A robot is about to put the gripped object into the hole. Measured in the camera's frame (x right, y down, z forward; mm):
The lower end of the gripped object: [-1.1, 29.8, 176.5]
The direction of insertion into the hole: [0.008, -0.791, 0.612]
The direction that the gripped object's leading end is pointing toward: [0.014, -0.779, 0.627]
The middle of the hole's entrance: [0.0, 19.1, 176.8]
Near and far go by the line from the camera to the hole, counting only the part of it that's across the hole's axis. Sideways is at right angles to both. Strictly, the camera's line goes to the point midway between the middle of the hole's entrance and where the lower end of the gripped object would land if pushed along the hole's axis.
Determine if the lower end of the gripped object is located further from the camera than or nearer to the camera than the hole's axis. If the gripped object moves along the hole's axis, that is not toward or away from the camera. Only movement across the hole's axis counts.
further
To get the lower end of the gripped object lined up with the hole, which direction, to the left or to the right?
right
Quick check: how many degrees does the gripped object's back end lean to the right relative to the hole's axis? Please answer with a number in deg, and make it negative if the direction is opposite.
0
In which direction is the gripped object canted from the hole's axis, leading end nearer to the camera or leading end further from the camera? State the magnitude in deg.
further, 1°
